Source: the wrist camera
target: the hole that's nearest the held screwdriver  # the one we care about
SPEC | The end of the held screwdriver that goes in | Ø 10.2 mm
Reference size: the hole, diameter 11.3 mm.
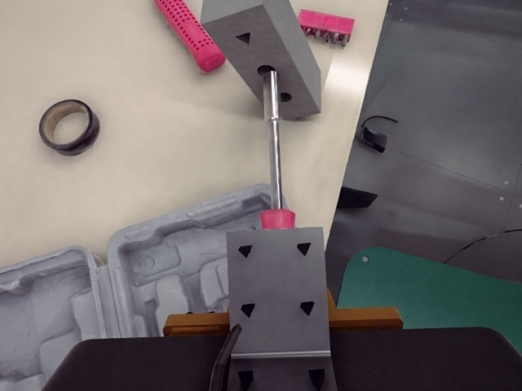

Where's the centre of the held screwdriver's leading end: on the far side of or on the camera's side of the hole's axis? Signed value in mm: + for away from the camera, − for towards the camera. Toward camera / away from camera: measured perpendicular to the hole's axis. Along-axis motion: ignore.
1.5
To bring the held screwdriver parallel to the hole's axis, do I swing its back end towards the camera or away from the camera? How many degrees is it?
1 deg away
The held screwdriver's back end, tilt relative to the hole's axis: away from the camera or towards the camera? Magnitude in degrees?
1 deg towards
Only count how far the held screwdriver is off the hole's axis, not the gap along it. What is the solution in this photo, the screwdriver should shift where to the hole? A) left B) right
A
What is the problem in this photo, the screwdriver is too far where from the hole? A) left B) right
B
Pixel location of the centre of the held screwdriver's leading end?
[271, 75]
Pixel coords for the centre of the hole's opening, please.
[266, 71]
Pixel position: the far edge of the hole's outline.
[266, 76]
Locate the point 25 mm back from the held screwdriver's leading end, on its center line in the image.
[272, 111]
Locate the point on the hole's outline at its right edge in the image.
[275, 71]
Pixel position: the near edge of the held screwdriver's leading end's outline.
[271, 70]
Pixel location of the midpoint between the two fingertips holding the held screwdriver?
[279, 266]
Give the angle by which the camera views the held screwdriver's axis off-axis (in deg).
52
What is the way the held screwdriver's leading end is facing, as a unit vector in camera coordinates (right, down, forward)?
[-0.03, -0.94, 0.33]
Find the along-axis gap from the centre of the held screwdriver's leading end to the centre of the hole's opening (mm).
2.2
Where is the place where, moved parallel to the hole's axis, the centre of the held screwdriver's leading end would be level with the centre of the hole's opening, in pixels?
[271, 72]
